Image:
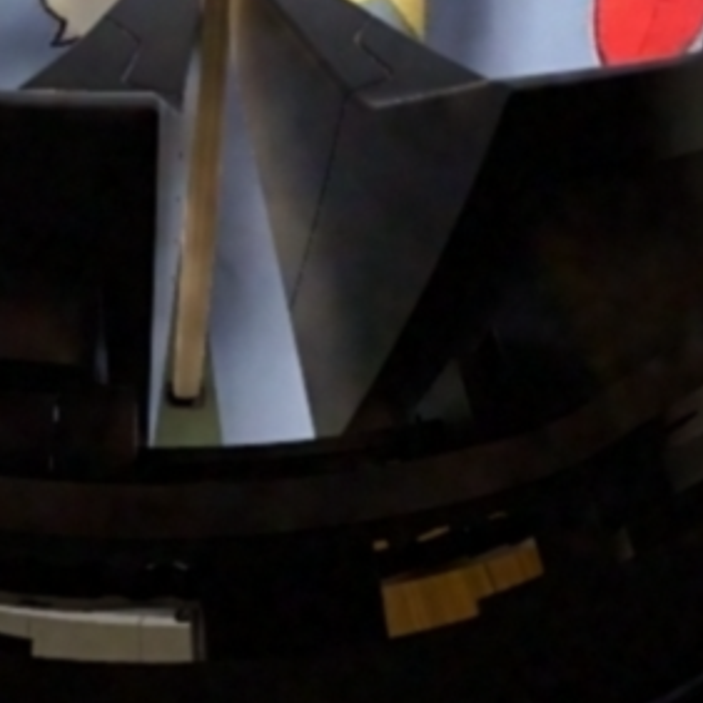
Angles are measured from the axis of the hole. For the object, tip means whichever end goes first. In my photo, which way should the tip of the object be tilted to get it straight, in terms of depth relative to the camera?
Toward the camera

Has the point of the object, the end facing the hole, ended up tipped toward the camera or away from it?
Away from it

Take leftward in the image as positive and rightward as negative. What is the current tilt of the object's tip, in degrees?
-4°

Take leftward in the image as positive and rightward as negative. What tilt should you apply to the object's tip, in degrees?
4°

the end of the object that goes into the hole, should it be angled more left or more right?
left
